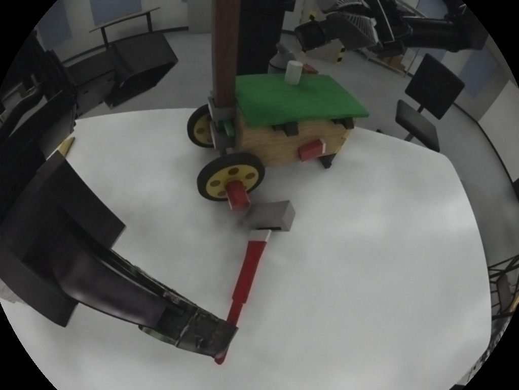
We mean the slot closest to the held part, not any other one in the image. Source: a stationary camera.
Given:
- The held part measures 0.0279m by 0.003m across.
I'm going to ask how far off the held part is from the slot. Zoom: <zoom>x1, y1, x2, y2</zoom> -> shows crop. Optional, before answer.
<zoom>170, 190, 310, 330</zoom>
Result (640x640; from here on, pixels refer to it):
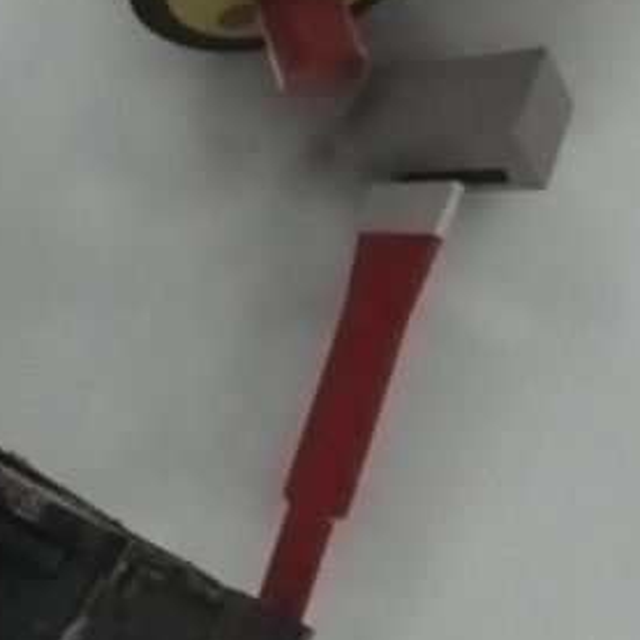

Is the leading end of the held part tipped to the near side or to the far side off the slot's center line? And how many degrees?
Near side, 16°

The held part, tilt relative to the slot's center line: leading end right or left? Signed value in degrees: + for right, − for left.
-7

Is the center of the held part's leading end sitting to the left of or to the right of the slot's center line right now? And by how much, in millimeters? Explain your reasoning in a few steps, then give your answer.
Leading end at [415, 185], slot at [449, 177]
Gap along the axis ≈ 7.4 mm
Pushed straight in, it lands at [426, 160]
Its miss has a component of 28.6 px left
Scale that way ≈ 4.42 px/mm
Offset = 28.6 / 4.42 = 6.5 mm
Answer: Left, 6.5 mm

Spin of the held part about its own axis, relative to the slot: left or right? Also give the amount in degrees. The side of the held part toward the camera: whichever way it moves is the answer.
Left, 10°

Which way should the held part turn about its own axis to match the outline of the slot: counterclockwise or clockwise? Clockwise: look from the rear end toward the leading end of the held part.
Clockwise

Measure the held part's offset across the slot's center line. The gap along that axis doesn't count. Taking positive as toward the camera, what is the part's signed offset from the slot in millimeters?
+2.7 mm

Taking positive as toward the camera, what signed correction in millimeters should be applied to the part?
-2.7 mm
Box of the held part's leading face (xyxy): [368, 180, 466, 189]
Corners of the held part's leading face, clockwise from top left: [368, 183], [457, 180], [466, 186], [377, 189]
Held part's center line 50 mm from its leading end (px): [346, 403]
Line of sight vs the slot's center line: 55°
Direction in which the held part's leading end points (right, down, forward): [0.28, -0.84, 0.46]
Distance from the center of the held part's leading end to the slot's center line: 7.0 mm
